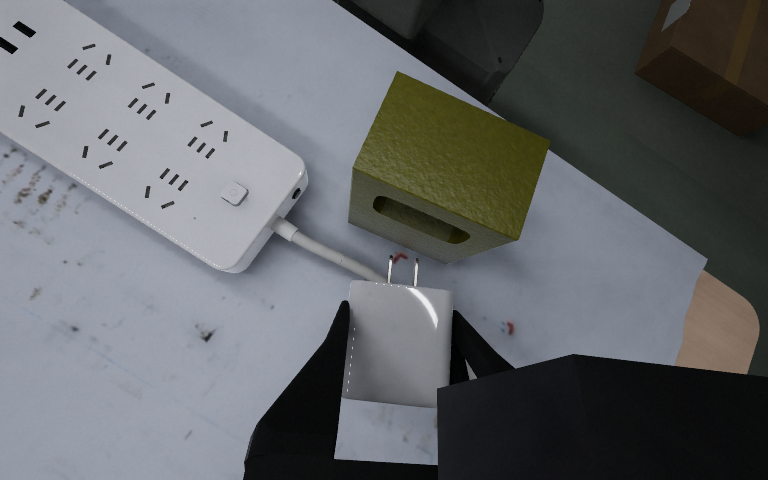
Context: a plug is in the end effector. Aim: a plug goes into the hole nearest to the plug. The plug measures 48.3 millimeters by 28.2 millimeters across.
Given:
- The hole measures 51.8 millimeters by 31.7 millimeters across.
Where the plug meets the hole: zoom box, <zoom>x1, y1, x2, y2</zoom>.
<zoom>260, 130, 550, 420</zoom>
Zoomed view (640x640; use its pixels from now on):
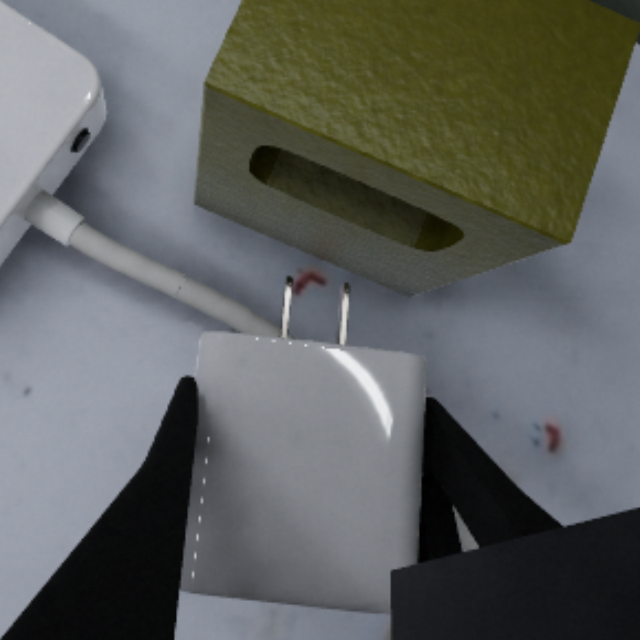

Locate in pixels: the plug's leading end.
(317, 280)

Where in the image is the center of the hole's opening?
(351, 202)

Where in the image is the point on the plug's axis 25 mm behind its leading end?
(306, 393)

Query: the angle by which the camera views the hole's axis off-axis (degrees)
73

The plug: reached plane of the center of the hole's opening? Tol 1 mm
no

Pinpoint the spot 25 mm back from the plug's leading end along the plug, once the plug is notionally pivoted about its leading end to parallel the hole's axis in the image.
(275, 385)

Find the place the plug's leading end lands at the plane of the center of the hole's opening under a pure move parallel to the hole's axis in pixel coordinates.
(350, 196)

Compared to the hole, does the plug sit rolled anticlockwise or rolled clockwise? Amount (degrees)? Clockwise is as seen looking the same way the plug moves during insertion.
6° anticlockwise

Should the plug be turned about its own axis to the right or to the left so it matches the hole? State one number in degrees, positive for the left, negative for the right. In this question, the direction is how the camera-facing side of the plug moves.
-6

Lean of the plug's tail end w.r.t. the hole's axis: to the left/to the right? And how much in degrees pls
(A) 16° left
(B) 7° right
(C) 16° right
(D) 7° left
C

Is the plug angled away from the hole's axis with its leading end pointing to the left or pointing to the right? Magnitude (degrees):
16° left

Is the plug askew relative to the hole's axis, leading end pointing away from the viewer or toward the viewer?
away

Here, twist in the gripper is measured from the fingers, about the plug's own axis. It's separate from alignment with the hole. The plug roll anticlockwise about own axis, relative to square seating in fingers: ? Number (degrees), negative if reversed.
8
